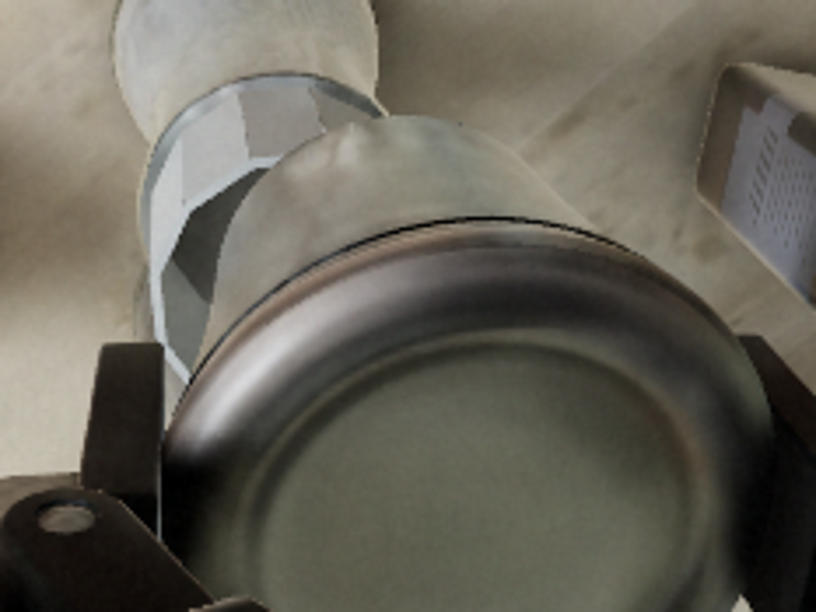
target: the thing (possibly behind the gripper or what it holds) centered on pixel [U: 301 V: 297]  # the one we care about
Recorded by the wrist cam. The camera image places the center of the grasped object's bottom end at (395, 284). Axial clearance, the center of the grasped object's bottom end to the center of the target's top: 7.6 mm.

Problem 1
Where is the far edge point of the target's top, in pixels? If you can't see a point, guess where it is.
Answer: (342, 427)
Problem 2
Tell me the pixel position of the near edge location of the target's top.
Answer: (256, 157)
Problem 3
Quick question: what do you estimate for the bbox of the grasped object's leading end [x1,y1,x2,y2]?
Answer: [215, 113, 569, 438]
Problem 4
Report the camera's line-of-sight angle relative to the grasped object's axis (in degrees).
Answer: 26.6 degrees
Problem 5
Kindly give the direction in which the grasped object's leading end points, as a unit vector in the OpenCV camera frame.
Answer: [0.05, -0.43, 0.90]
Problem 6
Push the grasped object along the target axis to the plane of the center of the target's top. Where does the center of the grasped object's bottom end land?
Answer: (387, 263)
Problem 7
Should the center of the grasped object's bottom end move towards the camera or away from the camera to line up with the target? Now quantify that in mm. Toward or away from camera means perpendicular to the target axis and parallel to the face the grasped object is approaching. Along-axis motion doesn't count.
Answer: away, 1.1 mm
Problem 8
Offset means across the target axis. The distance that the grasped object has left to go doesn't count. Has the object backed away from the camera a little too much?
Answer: No
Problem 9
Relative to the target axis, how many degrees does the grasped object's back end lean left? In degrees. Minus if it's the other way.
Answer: 1.1
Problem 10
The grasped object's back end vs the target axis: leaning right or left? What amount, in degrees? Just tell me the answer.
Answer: left, 1.1 degrees
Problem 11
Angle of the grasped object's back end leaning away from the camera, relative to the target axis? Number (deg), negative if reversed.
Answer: 3.4
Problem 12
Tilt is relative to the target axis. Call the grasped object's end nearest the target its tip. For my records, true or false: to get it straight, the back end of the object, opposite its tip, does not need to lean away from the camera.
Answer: True
